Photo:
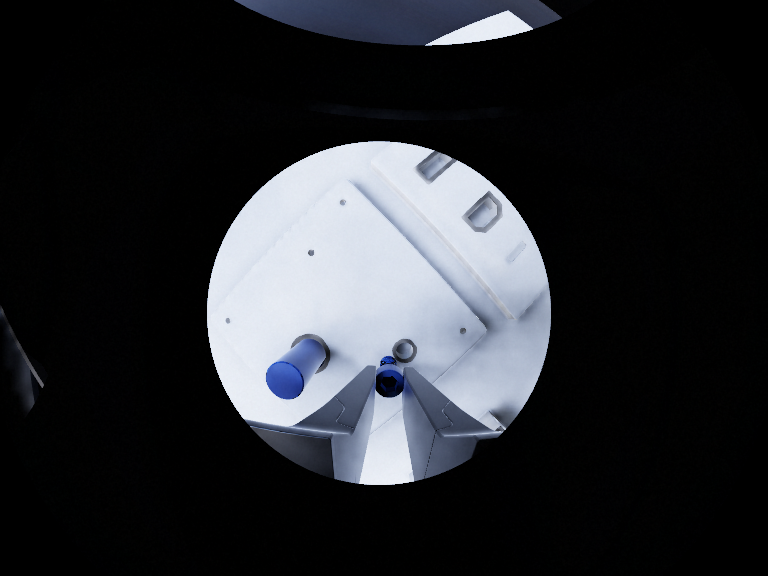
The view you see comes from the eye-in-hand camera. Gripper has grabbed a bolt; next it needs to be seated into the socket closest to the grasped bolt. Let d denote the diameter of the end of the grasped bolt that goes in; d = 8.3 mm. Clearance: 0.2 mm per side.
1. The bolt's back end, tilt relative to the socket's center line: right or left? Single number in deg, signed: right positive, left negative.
-0.8

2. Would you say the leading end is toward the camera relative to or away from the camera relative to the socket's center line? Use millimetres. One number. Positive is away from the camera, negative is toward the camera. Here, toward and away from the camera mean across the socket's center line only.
4.2

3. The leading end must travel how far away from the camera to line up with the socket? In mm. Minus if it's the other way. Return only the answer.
-4.2

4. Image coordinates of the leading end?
(388, 363)

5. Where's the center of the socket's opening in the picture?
(404, 351)

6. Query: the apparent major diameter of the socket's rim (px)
17

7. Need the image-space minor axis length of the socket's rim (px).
16

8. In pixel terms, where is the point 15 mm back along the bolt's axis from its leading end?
(388, 373)

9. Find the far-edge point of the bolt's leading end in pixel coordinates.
(389, 370)

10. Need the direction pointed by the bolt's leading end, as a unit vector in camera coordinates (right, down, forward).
[0.00, -0.04, 1.00]

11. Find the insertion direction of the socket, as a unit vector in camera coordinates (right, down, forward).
[-0.01, -0.03, 1.00]

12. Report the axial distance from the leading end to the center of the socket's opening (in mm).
1.1

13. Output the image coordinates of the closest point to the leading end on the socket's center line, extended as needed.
(404, 351)

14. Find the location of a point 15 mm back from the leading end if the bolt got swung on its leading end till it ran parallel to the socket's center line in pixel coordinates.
(389, 372)

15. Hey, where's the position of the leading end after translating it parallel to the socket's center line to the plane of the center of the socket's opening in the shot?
(388, 362)
